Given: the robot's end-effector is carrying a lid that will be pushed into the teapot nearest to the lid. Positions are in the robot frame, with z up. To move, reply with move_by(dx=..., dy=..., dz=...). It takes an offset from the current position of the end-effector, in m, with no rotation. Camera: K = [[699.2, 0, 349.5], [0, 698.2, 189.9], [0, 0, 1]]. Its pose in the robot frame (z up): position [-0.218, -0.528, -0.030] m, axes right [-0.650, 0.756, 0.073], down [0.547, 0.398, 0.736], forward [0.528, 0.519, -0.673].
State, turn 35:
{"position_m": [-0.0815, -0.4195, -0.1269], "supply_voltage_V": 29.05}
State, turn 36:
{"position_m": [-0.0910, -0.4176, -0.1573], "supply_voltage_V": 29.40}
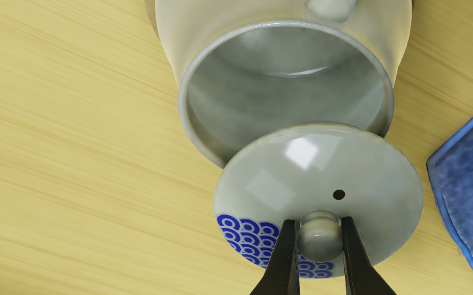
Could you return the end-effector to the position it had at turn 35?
move_by(dx=0.0095, dy=-0.0019, dz=0.0304)
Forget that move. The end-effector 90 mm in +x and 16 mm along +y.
move_by(dx=0.0900, dy=0.0160, dz=0.0000)
